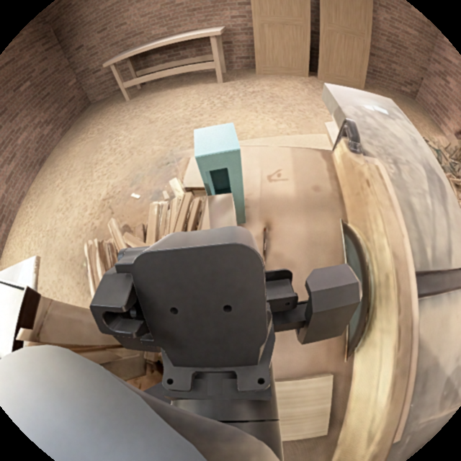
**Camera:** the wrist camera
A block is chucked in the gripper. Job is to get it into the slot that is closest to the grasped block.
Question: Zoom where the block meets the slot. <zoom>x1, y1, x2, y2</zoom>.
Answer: <zoom>150, 140, 280, 270</zoom>
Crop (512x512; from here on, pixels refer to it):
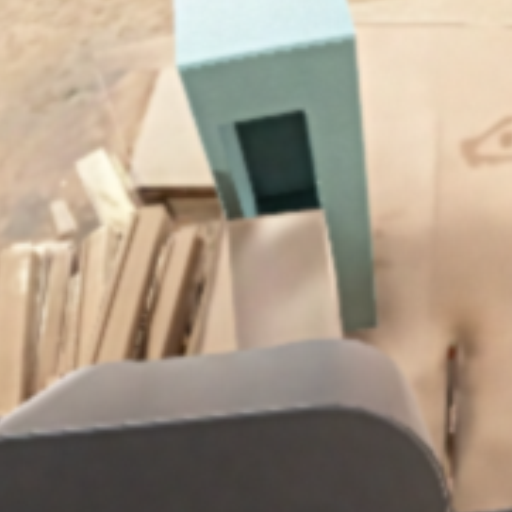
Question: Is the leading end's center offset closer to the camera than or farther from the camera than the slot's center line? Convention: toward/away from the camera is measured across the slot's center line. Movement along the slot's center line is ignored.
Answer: closer
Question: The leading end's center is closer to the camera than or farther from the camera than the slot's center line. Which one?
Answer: closer
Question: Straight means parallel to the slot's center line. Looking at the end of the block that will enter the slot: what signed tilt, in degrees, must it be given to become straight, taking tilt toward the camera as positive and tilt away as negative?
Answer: -20°
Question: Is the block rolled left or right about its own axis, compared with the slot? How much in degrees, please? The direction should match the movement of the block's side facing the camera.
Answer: 0°
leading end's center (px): (290, 255)
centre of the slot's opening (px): (282, 207)
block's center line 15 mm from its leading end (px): (295, 307)
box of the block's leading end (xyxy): [226, 209, 336, 288]
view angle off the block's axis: 75°
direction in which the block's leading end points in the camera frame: [-0.10, -0.99, 0.12]
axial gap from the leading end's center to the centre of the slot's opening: 21.7 mm
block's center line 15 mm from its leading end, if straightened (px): (297, 300)
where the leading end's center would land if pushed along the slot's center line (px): (282, 197)
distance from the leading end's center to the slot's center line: 5.2 mm
